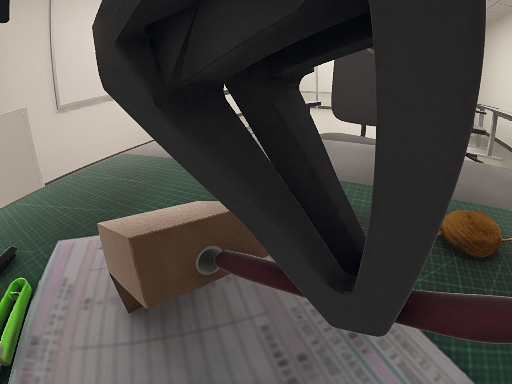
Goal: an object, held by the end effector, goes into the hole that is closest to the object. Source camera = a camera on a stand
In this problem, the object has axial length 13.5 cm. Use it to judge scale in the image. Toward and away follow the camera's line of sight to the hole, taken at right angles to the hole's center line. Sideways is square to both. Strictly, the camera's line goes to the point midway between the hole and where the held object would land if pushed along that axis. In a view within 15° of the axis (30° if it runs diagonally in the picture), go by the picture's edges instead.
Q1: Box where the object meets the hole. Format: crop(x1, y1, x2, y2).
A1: crop(190, 200, 290, 300)
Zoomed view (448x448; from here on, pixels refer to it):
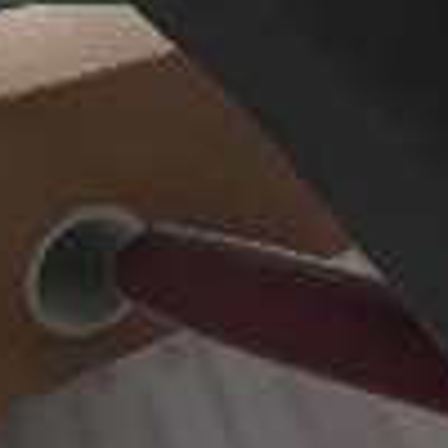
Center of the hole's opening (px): [91, 271]
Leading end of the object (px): [131, 259]
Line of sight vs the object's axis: 40°
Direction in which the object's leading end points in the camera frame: [-0.71, -0.02, 0.70]
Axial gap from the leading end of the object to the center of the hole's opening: 2.3 mm
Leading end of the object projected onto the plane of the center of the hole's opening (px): [114, 254]
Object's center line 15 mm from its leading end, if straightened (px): [259, 293]
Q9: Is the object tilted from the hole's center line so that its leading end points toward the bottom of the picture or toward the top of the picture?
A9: Up
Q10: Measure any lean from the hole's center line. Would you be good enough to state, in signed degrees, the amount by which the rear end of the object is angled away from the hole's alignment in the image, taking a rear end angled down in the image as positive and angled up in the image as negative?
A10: +2°
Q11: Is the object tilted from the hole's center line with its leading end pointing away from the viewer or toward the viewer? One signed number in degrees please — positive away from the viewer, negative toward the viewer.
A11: -1
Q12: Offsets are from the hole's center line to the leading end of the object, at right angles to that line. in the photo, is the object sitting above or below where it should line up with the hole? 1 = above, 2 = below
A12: 1
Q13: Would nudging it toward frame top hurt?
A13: Yes
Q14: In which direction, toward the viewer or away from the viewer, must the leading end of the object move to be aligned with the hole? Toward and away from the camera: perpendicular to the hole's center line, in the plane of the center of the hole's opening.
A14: Toward
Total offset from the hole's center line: 2.6 mm
